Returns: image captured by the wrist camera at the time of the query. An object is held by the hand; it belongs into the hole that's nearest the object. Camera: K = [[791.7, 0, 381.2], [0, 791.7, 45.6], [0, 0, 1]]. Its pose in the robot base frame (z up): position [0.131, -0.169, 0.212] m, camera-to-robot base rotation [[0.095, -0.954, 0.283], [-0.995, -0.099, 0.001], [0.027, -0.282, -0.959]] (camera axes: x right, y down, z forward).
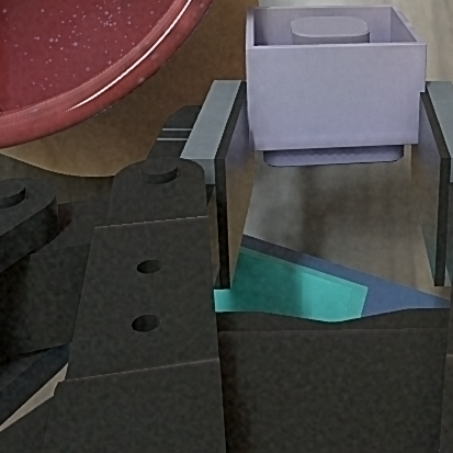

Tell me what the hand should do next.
Swing the object's tail end 15.3° right and 9.1° to the far side, pivoting on its leading end. Roll it 15.6° clockwise, as seen from its tail end. Shift the object 4 mm left and 10 mm to the near side. Then guide it straight in.
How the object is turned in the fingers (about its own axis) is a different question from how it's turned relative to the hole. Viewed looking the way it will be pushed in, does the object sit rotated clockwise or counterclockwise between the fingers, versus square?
counterclockwise
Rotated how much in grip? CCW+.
+5.6°
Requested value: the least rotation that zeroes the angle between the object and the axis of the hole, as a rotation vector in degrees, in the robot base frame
[8, 9, -13]
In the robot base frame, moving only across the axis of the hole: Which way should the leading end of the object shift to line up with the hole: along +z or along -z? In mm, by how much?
+z, 10 mm
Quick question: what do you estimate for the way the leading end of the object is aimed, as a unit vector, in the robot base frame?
[-0.84, -0.08, -0.53]
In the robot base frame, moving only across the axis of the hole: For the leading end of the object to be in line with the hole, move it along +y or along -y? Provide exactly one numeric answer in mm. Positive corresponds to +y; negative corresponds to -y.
4
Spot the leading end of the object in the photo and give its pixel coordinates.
(329, 138)
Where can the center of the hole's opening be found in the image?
(261, 295)
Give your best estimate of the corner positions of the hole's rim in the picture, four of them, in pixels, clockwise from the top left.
(207, 241), (352, 288), (329, 363), (150, 305)
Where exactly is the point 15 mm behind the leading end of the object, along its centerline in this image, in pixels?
(329, 67)
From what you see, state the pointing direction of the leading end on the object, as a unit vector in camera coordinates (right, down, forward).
[-0.02, 0.96, 0.27]
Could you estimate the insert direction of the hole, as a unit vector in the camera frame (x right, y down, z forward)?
[-0.28, 0.95, 0.11]
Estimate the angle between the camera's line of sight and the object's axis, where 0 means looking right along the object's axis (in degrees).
67.6°
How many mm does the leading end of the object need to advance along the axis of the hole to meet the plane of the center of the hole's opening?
31 mm
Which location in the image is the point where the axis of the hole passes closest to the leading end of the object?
(305, 145)
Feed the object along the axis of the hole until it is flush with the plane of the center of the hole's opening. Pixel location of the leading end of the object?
(288, 279)
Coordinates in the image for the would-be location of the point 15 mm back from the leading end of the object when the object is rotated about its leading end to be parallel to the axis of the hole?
(350, 67)
